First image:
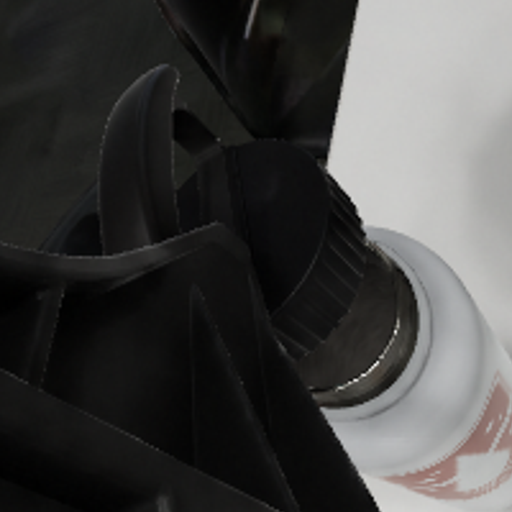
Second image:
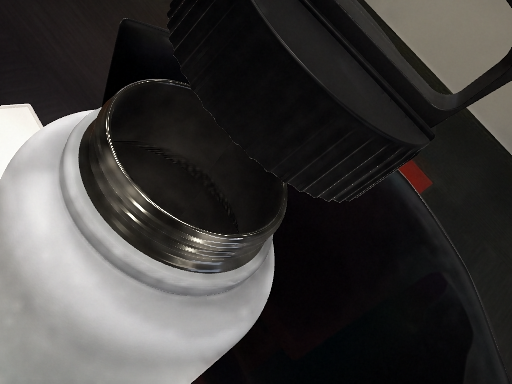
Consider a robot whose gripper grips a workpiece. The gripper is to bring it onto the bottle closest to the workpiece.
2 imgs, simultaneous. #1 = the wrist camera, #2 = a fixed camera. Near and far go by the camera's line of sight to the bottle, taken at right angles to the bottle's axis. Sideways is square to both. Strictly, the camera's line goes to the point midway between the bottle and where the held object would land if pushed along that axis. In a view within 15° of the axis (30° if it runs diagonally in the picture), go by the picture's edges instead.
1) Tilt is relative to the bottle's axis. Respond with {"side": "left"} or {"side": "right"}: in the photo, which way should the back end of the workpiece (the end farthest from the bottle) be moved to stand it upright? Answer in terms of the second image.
{"side": "left"}
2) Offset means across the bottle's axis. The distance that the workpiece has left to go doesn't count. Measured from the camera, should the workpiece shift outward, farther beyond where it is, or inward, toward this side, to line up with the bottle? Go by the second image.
Inward
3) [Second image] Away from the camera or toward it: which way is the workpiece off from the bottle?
away
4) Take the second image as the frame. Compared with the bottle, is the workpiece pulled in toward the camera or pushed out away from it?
Pushed out
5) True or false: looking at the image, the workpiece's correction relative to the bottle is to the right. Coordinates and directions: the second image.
False
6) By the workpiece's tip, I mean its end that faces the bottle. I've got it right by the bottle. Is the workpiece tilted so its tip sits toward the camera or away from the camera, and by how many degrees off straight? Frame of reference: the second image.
Tip toward the camera, 5°
